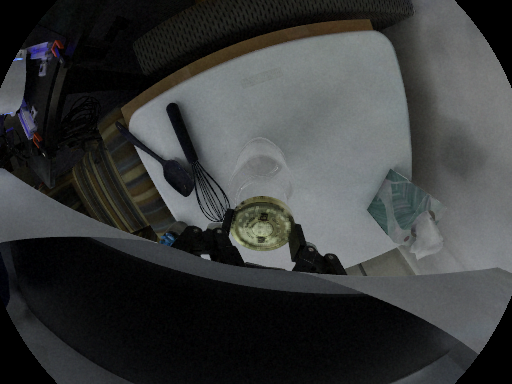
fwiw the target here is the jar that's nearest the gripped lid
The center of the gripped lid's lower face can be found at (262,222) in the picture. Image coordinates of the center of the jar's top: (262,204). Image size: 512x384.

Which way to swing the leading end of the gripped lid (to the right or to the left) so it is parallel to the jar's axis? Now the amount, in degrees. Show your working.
Leading end at (262,222)
10 mm back along its center line: (262,229)
If it were straight, that would be at (262,228)
The difference has a component of 0.3 px to the left
At about 1.01 px/mm, that's 0.3 / 1.01 = 0.3 mm
Its rear end leans asin(0.3 / 10) = 2° that way, so its leading end points to the right
Final answer: Left, 2°
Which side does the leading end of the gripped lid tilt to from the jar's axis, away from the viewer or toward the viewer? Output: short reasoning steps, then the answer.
If it were straight, the gripped lid would be seen about 36° from end-on
It's seen about 40° from end-on
Its rear end leans 40 - 36 = 4° away from the viewer, so its leading end points toward the viewer
Final answer: Toward
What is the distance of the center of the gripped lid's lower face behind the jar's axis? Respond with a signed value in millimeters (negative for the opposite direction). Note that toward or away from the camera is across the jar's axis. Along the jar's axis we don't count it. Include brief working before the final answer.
Leading end at (262,222), jar at (262,204)
Gap along the axis ≈ 21.6 mm
Pushed straight on, it lands at (262,211)
Its miss has a component of 6.5 px away from the viewer
Scale that way ≈ 0.76 px/mm
Offset = 6.5 / 0.76 = 8.6 mm
Final answer: 8.6
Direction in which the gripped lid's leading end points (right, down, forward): [0.04, -0.51, 0.86]
